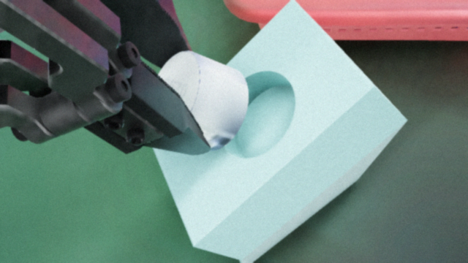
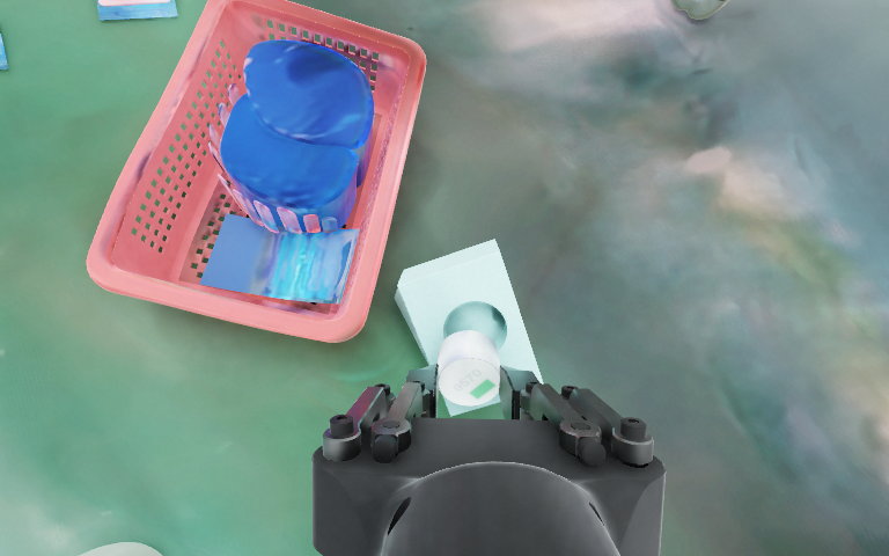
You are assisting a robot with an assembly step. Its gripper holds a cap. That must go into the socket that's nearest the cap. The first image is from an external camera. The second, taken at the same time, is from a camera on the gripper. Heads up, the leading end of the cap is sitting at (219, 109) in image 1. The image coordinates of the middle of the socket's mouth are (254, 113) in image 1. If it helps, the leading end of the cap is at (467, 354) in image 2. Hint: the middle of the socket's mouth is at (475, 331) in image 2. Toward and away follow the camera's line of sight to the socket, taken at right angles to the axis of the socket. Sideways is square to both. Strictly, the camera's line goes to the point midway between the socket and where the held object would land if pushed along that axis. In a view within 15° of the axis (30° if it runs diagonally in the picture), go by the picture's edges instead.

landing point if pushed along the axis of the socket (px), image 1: (230, 116)
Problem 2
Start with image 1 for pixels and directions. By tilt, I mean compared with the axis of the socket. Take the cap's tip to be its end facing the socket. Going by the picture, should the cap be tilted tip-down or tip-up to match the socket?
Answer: tip-down
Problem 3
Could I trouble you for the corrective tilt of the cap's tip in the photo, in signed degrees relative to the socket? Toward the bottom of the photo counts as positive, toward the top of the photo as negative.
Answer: +9°
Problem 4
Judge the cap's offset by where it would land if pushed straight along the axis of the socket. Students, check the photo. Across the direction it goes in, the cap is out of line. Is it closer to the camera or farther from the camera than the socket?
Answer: Farther
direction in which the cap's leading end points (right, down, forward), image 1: [0.75, 0.26, 0.61]
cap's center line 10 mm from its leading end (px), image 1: (198, 101)
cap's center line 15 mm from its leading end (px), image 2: (468, 373)
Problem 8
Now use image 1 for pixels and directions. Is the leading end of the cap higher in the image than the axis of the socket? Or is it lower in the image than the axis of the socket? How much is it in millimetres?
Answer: lower, 5.7 mm
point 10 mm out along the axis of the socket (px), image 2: (475, 339)
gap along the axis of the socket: 6.9 mm
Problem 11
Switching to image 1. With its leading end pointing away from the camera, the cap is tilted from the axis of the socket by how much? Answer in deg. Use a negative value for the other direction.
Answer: -7
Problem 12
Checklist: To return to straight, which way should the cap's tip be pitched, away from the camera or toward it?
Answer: The tip should be pitched 7° away from the camera.
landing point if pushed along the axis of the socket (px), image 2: (467, 348)
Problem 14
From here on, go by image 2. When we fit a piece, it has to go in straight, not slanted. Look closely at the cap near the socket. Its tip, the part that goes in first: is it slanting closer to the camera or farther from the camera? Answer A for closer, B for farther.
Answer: A
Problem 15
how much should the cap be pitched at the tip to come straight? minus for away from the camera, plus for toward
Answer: -12°
